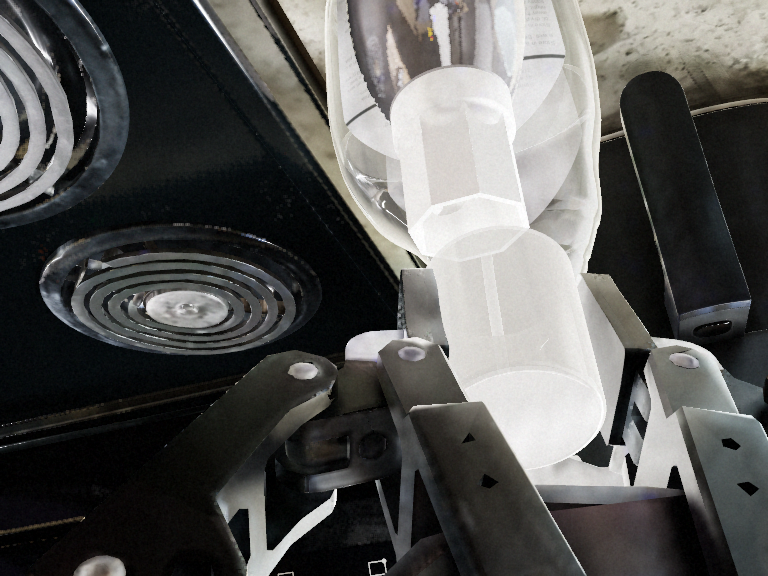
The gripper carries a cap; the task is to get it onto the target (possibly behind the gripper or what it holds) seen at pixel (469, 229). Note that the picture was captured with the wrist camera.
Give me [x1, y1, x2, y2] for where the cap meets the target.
[260, 130, 660, 530]
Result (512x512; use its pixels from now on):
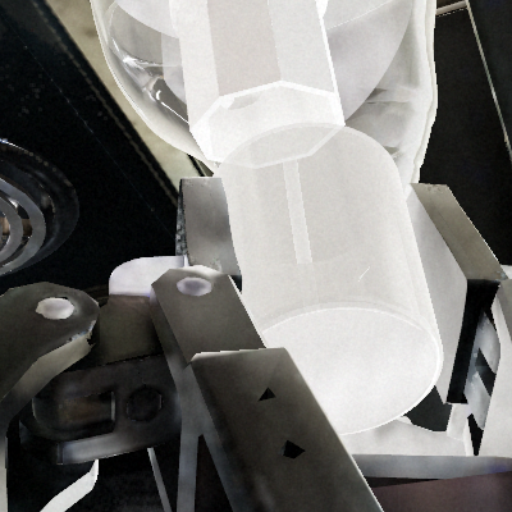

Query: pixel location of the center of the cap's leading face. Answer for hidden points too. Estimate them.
[302, 199]

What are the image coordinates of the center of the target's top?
[267, 127]

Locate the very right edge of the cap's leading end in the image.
[400, 183]

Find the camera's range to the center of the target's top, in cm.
18.4 cm

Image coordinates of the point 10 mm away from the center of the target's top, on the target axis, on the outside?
[275, 172]

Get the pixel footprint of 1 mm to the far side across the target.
2.8

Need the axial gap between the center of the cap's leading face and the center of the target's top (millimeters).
15.6

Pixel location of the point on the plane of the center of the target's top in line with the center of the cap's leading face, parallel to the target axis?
[290, 129]

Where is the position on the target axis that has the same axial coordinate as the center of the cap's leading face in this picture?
[279, 198]

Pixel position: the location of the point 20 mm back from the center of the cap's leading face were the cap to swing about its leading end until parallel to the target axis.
[320, 299]

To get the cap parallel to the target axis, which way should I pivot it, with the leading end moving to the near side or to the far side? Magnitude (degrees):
20° to the near side

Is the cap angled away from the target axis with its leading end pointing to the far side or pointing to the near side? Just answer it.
Far side

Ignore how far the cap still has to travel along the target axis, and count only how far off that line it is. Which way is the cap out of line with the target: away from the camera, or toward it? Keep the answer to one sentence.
It is out of line away from the camera.

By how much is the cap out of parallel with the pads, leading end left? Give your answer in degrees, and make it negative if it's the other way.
0

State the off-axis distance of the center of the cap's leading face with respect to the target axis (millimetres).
4.7
